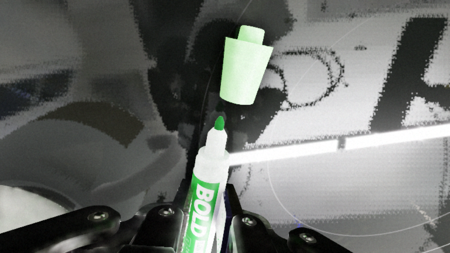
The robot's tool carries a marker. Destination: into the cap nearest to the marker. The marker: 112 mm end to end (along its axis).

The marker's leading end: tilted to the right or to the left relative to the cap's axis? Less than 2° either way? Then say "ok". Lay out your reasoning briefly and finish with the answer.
Leading end at x=220, y=116
50 mm back along its center line: x=205, y=201
If it were straight, that would be at x=204, y=196
The difference has a component of 1.9 px to the right
At about 1.8 px/mm, that's 1.9 / 1.8 = 1.1 mm
Its tail end leans asin(1.1 / 50) = 1° that way, so its leading end points to the left
Answer: ok
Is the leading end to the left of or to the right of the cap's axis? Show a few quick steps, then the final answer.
Leading end at x=220, y=116, cap at x=236, y=98
Gap along the axis ≈ 9.1 mm
Pushed straight in, it lands at x=224, y=97
Its miss has a component of 11.8 px to the left
Scale that way ≈ 2.29 px/mm
Offset = 11.8 / 2.29 = 5.2 mm
Answer: left
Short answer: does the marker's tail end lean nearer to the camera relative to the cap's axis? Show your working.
Leading end at x=220, y=116
50 mm back along its center line: x=205, y=201
If it were straight, that would be at x=204, y=196
The difference has a component of 4.8 px nearer to the camera
At about 1.41 px/mm, that's 4.8 / 1.41 = 3.4 mm
Its tail end leans asin(3.4 / 50) = 4° that way, so its leading end points further from the camera
Answer: yes
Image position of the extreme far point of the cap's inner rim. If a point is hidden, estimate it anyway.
x=237, y=94
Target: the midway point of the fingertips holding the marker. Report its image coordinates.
x=205, y=198
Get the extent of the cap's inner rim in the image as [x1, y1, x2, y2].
[221, 93, 251, 104]
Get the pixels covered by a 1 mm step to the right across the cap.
2.3
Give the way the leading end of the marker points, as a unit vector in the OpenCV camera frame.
[0.18, -0.91, -0.36]
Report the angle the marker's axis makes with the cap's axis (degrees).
4°
